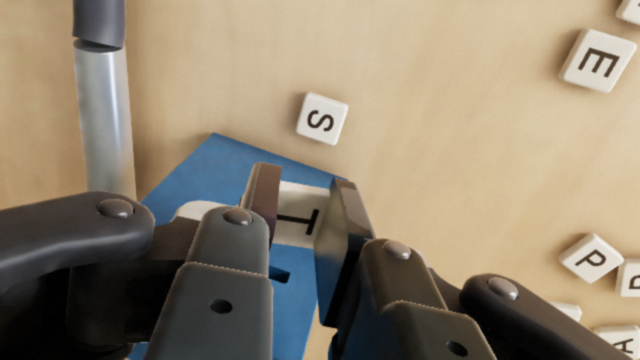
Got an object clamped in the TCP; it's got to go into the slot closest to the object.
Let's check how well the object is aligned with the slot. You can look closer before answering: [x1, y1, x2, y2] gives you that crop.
[170, 140, 370, 340]
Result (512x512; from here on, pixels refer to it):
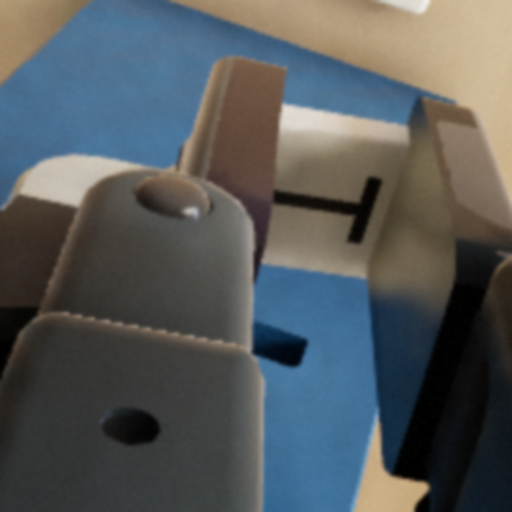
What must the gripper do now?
Turn the object 17° clockwise, as seen from its tail end. Shift the object 5.9 mm left and 4.0 mm away from the camera. Then slide it straight in.
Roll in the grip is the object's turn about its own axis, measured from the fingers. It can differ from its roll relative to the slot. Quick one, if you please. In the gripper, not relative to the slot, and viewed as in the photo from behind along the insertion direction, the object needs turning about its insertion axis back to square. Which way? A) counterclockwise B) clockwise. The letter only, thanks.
B
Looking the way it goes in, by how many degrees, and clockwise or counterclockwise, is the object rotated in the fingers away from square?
It's rotated 7° counterclockwise away from square.
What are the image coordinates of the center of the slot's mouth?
(225, 327)
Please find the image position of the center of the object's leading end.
(298, 260)
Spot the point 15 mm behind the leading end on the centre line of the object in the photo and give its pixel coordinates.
(332, 153)
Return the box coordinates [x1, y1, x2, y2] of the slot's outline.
[138, 285, 309, 370]
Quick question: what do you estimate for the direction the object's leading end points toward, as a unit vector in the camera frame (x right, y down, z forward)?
[-0.27, 0.83, 0.49]
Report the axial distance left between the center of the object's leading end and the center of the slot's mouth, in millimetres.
16.1 mm
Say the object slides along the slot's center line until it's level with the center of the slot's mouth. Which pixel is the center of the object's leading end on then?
(265, 362)
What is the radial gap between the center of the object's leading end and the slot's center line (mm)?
7.1 mm
